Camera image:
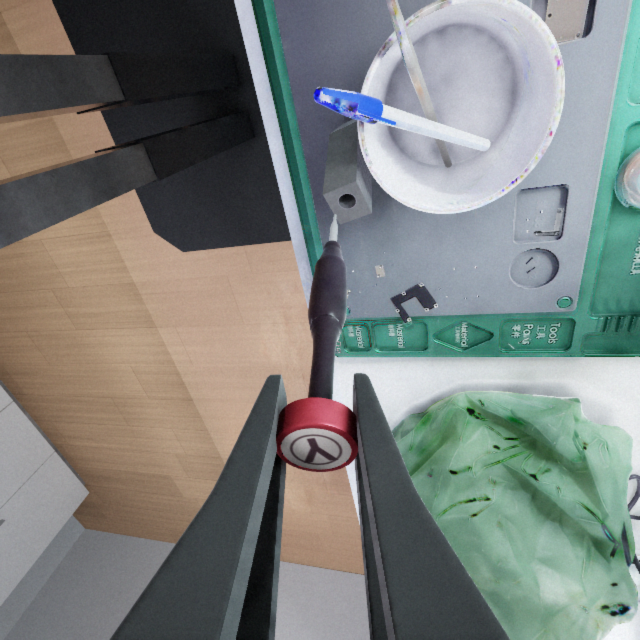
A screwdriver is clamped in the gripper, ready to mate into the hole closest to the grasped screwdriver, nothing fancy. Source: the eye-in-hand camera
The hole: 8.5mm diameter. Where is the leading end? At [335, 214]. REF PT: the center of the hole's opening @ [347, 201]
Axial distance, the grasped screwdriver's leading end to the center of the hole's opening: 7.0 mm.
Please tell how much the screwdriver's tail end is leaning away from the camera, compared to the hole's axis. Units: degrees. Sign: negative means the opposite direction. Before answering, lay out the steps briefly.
If it were straight, the screwdriver would be seen about 38° from end-on
It's seen about 23° from end-on
Its tail end leans 38 - 23 = 15° closer to the camera, so its leading end points farther from the camera
=> -15
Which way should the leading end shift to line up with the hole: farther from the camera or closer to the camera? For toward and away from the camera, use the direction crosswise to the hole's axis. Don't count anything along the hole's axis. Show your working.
Leading end at [335, 214], hole at [347, 201]
Gap along the axis ≈ 7.0 mm
Pushed straight in, it lands at [335, 205]
Its miss has a component of 4.8 px farther from the camera
Scale that way ≈ 1.71 px/mm
Offset = 4.8 / 1.71 = 2.8 mm
=> Closer
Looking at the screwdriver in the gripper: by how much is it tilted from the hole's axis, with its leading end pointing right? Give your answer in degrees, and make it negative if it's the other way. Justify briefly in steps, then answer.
Leading end at [335, 214]
50 mm back along its center line: [331, 266]
If it were straight, that would be at [329, 291]
The difference has a component of 0.7 px right
At about 2.53 px/mm, that's 0.7 / 2.53 = 0.3 mm
Its tail end leans asin(0.3 / 50) = 0° that way
=> 0
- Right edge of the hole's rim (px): [355, 201]
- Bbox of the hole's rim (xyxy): [338, 193, 355, 208]
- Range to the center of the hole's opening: 19.7 cm
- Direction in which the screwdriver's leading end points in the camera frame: [0.06, -0.61, 0.79]
